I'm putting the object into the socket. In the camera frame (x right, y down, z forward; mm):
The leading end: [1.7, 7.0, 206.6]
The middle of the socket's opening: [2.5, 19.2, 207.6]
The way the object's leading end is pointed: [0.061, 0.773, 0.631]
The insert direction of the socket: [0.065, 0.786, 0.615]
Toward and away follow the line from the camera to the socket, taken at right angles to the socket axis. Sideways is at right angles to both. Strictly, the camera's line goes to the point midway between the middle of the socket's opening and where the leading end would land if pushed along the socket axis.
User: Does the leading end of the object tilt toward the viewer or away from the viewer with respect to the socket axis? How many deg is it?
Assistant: 1° away
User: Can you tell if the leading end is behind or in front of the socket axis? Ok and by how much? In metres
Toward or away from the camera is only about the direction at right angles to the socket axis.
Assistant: 0.0067 m behind
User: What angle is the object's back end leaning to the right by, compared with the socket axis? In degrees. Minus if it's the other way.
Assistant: 0
